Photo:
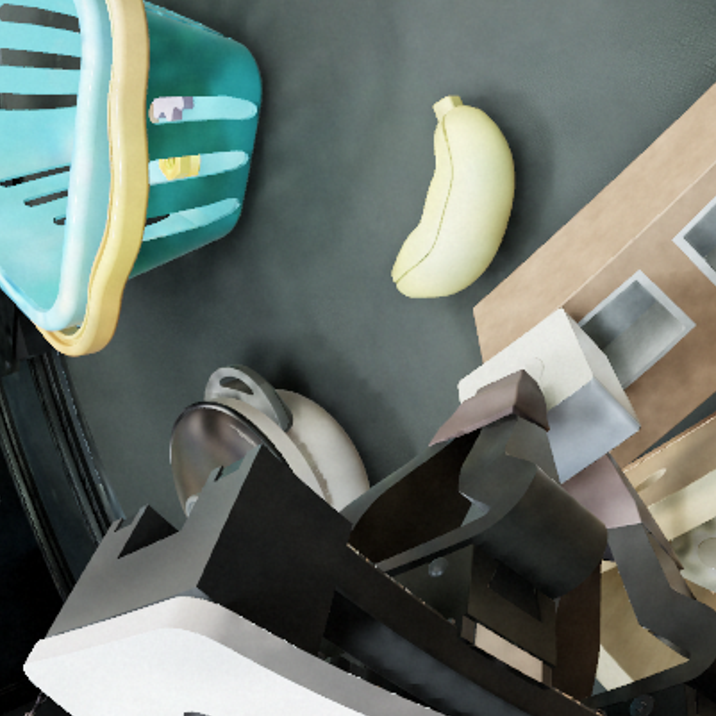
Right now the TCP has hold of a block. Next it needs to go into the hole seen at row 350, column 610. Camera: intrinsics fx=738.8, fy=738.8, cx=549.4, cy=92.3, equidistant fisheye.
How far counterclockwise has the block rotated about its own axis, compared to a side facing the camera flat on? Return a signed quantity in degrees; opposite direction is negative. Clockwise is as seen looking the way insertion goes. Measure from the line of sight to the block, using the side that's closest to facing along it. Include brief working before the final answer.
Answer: Across its leading end, its midline runs from (481, 404) to (584, 330)
Square to the camera, that would run from (469, 387) to (594, 349)
So it's rolled about 23° counterclockwise
Final answer: 23

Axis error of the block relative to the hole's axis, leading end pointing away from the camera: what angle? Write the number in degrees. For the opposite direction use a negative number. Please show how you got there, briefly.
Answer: If it were straight, the block would be seen about 34° from end-on
It's seen about 34° from end-on
Its back end leans 34 - 34 = 0°
Final answer: 0

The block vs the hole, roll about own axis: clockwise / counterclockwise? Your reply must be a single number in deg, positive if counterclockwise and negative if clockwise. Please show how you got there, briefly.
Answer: Across its leading end, its midline runs from (481, 404) to (584, 330)
Matched to the hole, that would run from (485, 408) to (580, 326)
So it's rolled about 5° clockwise
Final answer: -5

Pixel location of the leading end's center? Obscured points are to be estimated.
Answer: (531, 368)

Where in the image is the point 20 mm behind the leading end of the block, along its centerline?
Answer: (544, 408)

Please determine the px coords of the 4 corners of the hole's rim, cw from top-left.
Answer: (530, 371), (635, 278), (687, 328), (586, 415)

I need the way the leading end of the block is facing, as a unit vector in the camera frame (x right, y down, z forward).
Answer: [-0.18, -0.19, 0.96]

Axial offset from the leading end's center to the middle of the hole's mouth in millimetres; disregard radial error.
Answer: 2.7 mm

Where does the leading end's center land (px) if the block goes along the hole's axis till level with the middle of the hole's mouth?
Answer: (530, 363)

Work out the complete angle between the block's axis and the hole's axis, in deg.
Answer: 1
